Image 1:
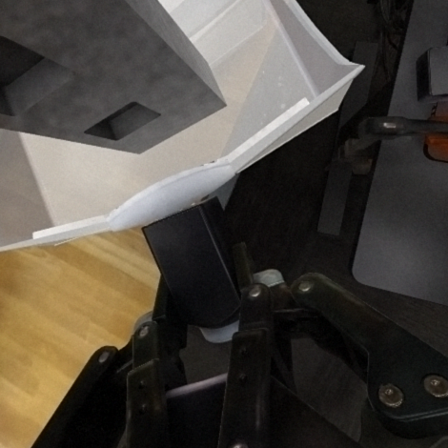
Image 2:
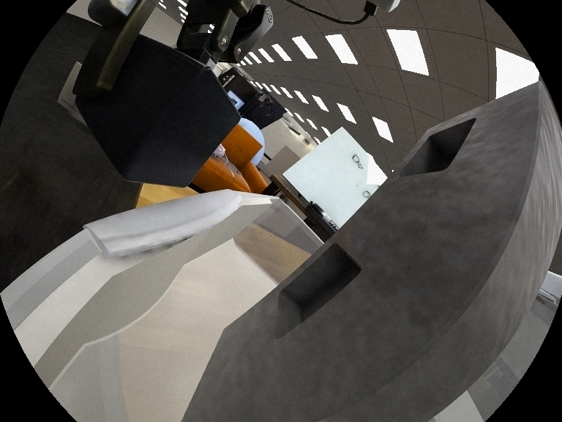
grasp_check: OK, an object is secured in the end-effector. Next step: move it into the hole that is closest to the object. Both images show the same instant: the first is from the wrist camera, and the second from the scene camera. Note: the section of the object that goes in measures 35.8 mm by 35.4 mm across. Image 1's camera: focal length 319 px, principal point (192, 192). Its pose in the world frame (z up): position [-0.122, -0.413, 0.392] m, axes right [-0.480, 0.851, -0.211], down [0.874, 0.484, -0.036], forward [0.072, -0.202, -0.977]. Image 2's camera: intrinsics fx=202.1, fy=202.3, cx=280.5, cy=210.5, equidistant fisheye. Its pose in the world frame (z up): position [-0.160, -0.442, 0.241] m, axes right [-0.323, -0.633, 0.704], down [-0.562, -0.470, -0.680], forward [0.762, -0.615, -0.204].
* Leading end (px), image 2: (192, 140)
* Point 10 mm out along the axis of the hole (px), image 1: (130, 138)
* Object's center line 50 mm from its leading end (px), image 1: (216, 297)
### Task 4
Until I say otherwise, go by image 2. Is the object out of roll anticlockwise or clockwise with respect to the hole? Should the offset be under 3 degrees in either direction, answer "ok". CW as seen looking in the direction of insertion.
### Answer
ok
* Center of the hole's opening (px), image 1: (124, 123)
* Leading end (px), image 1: (180, 210)
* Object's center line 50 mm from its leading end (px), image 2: (127, 84)
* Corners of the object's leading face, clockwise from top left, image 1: (138, 228), (165, 216), (218, 194), (201, 203)
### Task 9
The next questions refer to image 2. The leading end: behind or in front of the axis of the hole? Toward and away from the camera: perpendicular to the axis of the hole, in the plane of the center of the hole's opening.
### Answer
In front
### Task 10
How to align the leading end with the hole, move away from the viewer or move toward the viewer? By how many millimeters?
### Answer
Away, 16.1 mm
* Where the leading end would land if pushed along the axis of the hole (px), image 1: (137, 108)
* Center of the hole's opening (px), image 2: (311, 284)
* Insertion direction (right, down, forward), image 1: [-0.39, -0.91, 0.12]
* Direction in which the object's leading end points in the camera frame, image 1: [-0.38, -0.92, 0.01]
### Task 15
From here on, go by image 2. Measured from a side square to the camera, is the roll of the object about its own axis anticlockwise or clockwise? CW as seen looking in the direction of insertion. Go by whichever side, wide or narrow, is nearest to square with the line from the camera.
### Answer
Clockwise
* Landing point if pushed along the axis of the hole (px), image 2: (336, 287)
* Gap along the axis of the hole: 62.4 mm
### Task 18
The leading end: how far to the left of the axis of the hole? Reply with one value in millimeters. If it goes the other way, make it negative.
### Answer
-5.2
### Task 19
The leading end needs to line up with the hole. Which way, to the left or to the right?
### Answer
Left
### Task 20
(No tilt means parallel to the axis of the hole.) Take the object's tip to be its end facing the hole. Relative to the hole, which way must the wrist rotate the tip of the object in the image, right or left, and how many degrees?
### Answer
Left, 4.9 degrees
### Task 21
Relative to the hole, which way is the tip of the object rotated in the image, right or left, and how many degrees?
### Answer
Right, 4.9 degrees
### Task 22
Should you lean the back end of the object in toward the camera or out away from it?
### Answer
toward
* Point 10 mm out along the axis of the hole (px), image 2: (292, 267)
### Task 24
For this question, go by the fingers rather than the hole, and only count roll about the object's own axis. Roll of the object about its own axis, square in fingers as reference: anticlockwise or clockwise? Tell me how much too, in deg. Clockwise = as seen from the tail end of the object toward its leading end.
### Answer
Anticlockwise, 8.0 degrees
